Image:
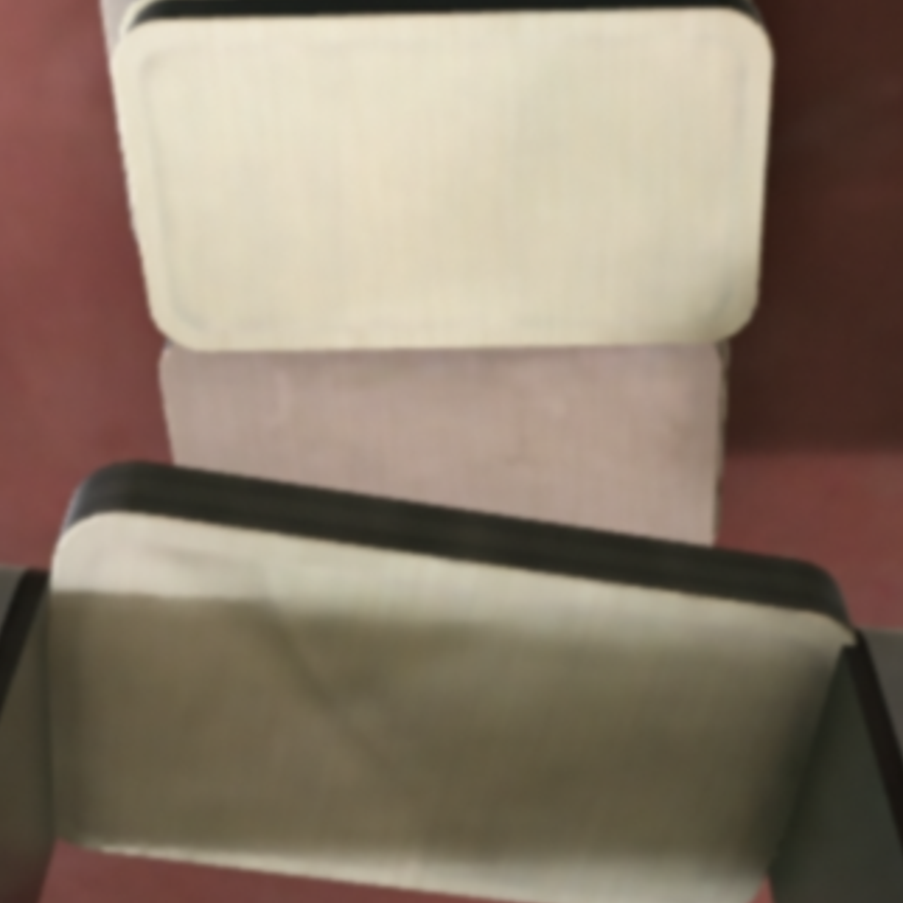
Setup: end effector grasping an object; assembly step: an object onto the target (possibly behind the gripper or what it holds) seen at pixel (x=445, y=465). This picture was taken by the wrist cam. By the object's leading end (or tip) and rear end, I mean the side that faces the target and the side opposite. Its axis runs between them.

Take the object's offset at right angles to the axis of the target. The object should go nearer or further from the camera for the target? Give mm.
Further, 11.4 mm.
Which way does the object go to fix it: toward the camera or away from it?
Away from the camera, 11.4 mm.
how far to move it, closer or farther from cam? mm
farther, 11.4 mm
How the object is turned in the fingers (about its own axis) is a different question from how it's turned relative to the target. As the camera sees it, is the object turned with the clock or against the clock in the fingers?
with
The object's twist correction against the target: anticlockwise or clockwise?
The twist correction is anticlockwise.
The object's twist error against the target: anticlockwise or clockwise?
The twist error is clockwise.
